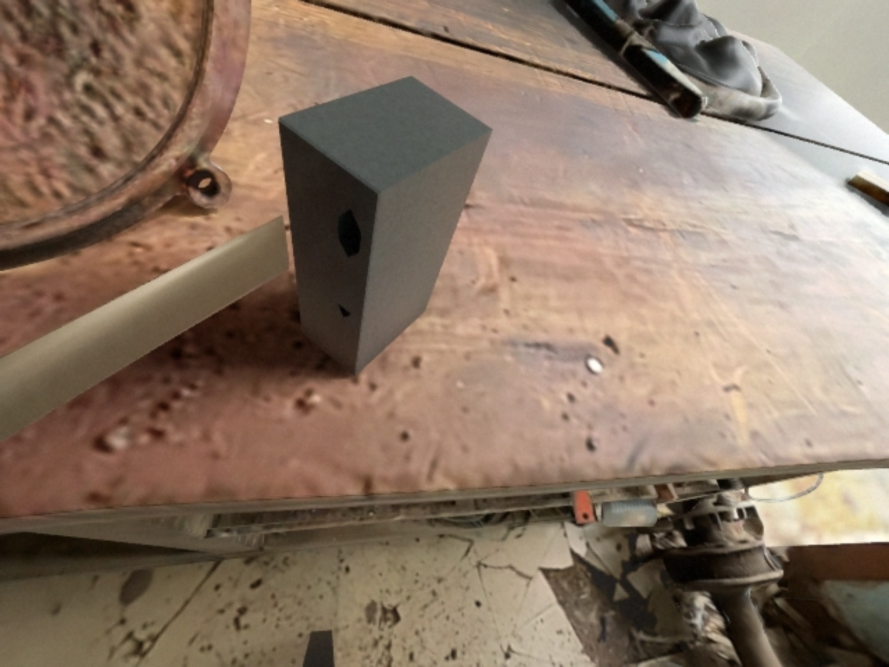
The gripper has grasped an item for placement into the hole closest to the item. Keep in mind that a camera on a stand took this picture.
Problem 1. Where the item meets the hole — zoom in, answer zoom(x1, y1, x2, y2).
zoom(30, 30, 480, 480)
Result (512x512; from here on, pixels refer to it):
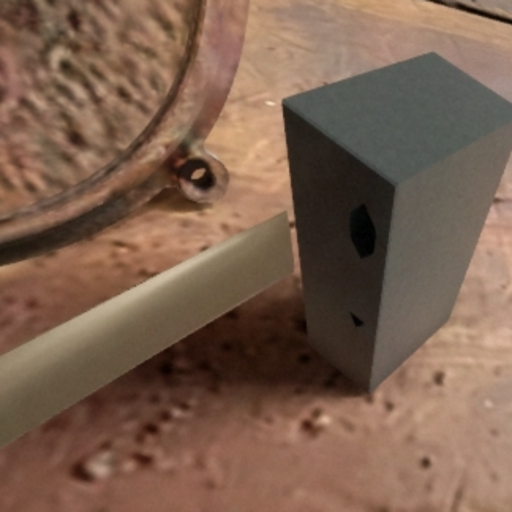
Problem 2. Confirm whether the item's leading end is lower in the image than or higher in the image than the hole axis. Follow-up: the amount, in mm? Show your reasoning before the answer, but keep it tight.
Leading end at (290, 243), hole at (362, 233)
Gap along the axis ≈ 14.8 mm
Pushed straight in, it lands at (359, 205)
Its miss has a component of 25.6 px up in the image
Scale that way ≈ 5.96 px/mm
Offset = 25.6 / 5.96 = 4.3 mm
Answer: 4.3 mm higher
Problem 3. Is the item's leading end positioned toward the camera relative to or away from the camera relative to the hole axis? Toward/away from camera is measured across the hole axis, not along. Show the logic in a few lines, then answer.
Leading end at (290, 243), hole at (362, 233)
Gap along the axis ≈ 14.8 mm
Pushed straight in, it lands at (359, 205)
Its miss has a component of 12.4 px toward the camera
Scale that way ≈ 3.05 px/mm
Offset = 12.4 / 3.05 = 4.1 mm
Answer: toward
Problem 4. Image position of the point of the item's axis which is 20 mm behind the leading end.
(161, 313)
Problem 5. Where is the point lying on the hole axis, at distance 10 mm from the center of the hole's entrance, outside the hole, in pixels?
(320, 258)
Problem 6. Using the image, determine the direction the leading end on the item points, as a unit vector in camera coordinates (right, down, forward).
[0.58, -0.59, 0.57]
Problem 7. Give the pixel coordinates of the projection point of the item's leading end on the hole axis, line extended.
(298, 272)
